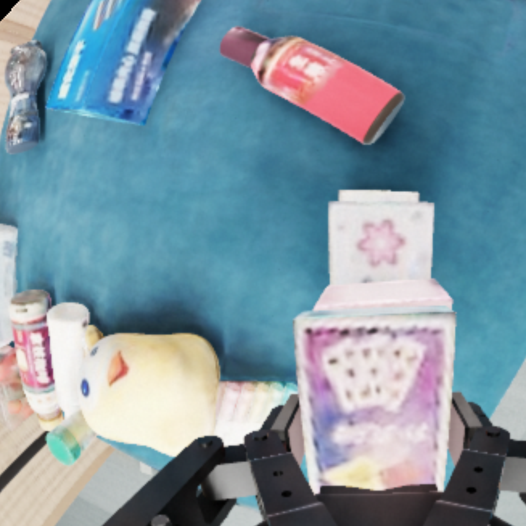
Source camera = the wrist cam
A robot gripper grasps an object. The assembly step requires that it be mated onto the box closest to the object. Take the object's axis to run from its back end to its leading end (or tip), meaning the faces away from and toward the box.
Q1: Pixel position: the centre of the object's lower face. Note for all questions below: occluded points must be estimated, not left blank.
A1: [375, 409]

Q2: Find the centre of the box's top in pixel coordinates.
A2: [379, 395]

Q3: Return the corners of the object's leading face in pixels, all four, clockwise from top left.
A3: [301, 307], [446, 305], [435, 488], [316, 490]

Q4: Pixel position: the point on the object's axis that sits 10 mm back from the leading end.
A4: [375, 418]

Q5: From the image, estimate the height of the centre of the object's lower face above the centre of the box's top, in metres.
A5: 0.018 m

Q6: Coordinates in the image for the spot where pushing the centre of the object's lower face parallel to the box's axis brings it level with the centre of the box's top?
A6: [374, 390]

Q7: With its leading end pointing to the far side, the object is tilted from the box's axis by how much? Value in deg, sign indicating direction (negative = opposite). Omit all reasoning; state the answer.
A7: 7.6

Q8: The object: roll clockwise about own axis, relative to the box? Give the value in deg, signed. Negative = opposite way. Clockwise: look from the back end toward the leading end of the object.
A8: -0.2

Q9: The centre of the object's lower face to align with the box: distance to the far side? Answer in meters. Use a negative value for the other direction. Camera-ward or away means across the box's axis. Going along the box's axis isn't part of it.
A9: 0.003

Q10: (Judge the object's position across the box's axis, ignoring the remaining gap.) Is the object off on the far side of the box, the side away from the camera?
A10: No

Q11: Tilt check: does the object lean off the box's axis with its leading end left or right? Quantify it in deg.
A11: left, 0.3°
